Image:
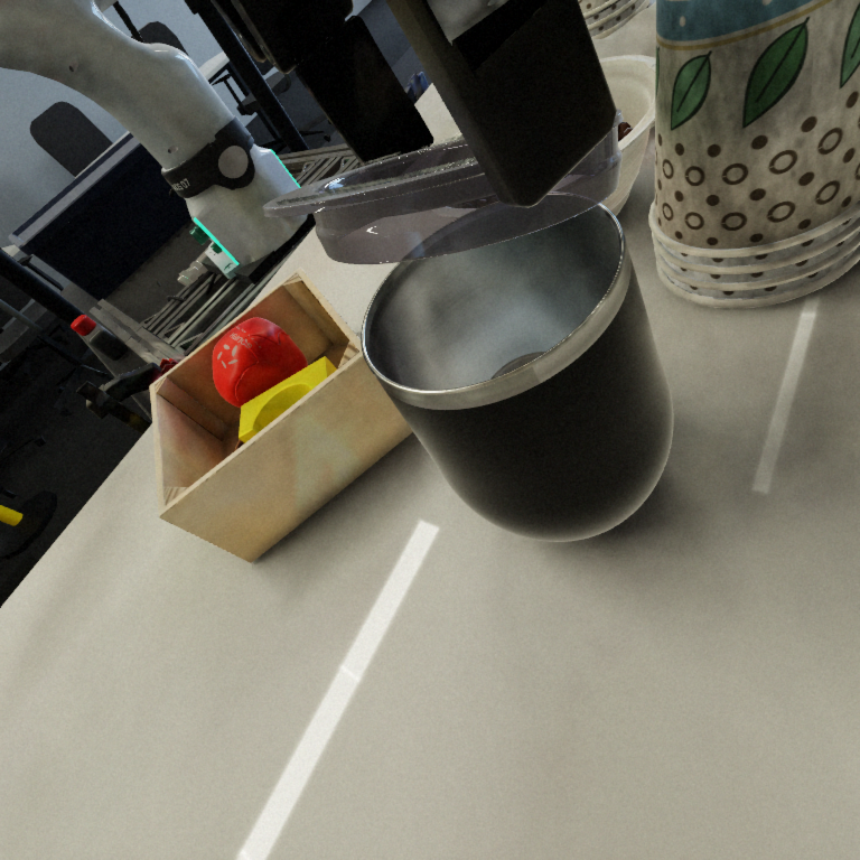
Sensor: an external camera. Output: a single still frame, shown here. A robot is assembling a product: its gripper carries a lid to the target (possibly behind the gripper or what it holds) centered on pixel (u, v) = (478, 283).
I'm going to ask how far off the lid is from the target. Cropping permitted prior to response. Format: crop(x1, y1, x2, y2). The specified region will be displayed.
crop(160, 0, 670, 510)
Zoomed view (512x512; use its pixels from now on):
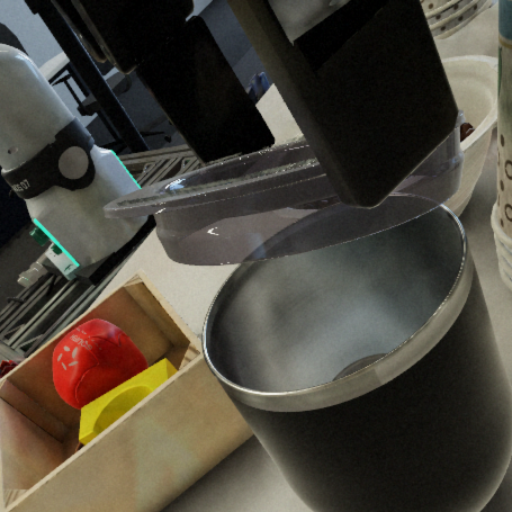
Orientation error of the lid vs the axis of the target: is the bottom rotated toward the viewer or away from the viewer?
toward
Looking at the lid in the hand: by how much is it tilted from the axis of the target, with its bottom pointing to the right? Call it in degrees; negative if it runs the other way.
-16
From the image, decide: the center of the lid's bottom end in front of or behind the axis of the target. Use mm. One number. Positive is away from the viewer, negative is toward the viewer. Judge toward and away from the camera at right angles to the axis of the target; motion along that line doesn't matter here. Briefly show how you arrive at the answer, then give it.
Bottom at (304, 217), target at (319, 284)
Gap along the axis ≈ 19.4 mm
Pushed straight in, it lands at (331, 276)
Its miss has a component of 1.1 px away from the viewer
Scale that way ≈ 2.0 px/mm
Offset = 1.1 / 2.0 = 0.6 mm
So: 0.6
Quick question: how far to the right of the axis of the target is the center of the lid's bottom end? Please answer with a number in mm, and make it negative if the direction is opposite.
4.0
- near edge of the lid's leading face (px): (338, 247)
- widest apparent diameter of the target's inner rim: 279 px
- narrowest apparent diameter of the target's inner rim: 157 px
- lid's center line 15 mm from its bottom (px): (293, 151)
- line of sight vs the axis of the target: 56°
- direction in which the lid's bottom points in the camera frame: [0.22, 0.81, 0.54]
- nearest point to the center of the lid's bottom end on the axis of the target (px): (291, 226)
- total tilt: 22°
